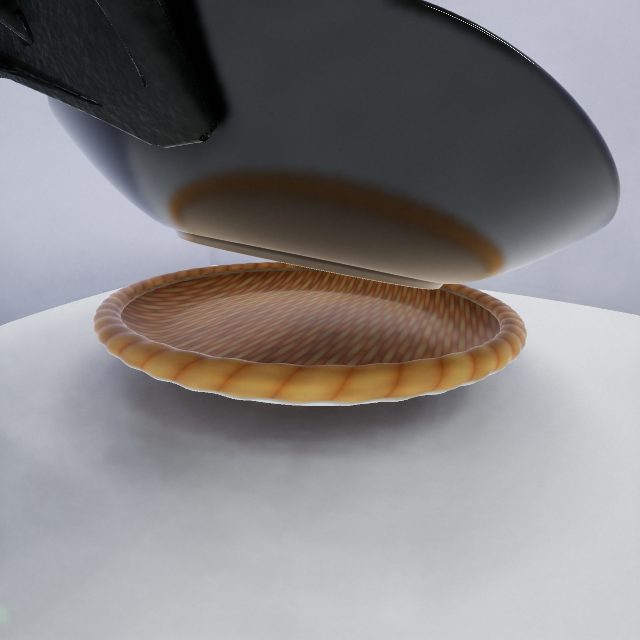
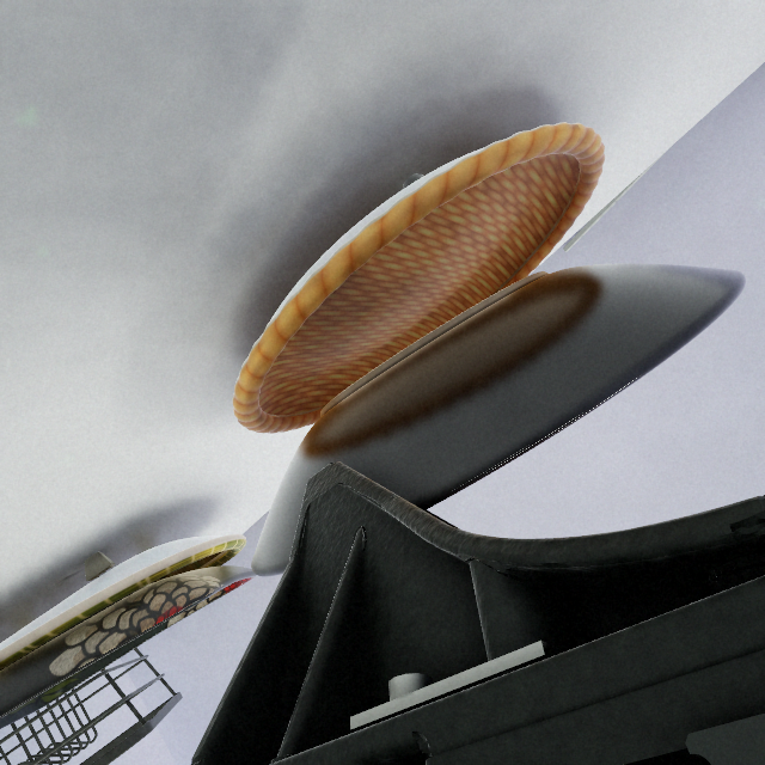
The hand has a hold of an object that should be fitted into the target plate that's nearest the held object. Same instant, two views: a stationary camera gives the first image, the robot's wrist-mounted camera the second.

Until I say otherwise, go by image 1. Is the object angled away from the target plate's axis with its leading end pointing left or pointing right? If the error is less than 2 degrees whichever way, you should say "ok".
Left
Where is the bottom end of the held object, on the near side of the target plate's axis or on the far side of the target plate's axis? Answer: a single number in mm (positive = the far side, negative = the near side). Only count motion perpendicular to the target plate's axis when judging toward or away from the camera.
-12.5
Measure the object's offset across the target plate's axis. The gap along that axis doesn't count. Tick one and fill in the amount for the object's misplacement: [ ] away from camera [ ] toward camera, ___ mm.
Toward camera, 12.5 mm
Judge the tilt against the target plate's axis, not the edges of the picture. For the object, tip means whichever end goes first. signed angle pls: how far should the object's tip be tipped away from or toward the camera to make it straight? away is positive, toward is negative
+3°
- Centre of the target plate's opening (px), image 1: (312, 285)
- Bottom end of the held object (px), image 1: (309, 256)
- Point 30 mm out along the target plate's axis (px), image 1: (315, 217)
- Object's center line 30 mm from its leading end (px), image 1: (324, 183)
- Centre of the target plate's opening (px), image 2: (427, 312)
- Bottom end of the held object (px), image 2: (429, 344)
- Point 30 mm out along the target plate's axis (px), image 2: (469, 367)
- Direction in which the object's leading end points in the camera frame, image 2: [-0.53, -0.85, 0.05]
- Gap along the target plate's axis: 13.9 mm
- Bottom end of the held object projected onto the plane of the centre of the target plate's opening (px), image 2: (409, 317)
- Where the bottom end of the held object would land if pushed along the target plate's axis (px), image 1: (308, 291)
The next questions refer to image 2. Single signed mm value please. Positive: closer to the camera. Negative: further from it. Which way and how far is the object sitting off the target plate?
10.4
